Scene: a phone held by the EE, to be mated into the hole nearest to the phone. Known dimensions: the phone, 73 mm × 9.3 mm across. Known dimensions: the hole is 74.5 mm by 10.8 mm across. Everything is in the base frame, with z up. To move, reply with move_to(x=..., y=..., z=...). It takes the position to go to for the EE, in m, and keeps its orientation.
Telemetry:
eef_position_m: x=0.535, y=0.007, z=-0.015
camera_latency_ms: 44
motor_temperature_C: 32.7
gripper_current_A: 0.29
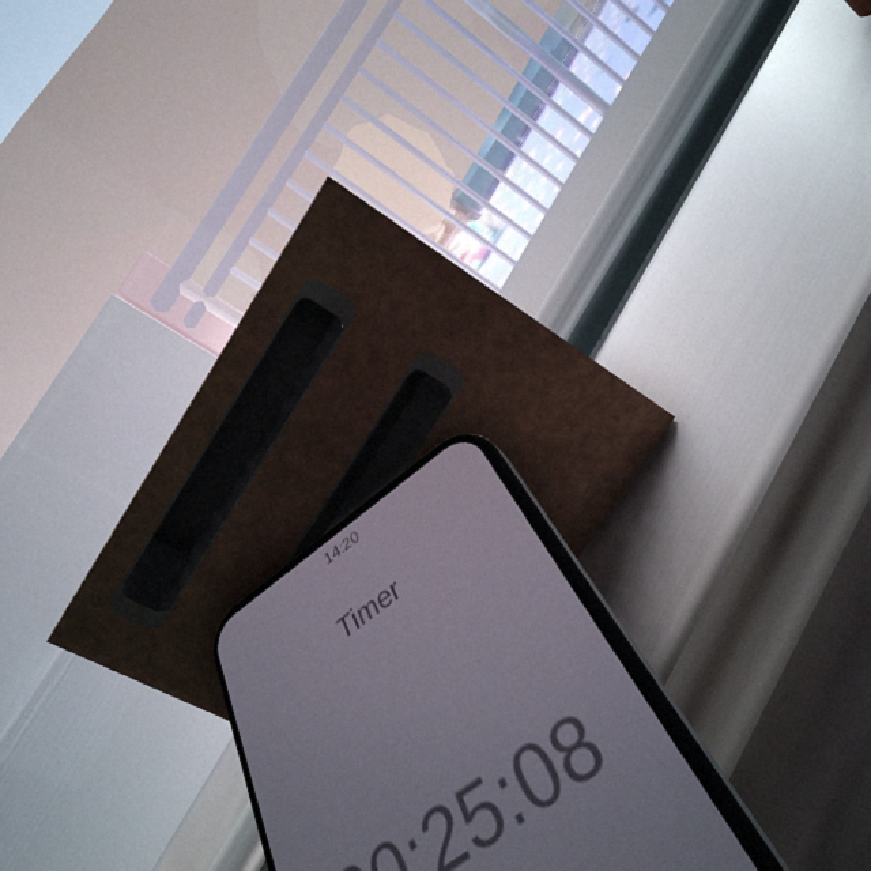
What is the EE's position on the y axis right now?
0.007 m
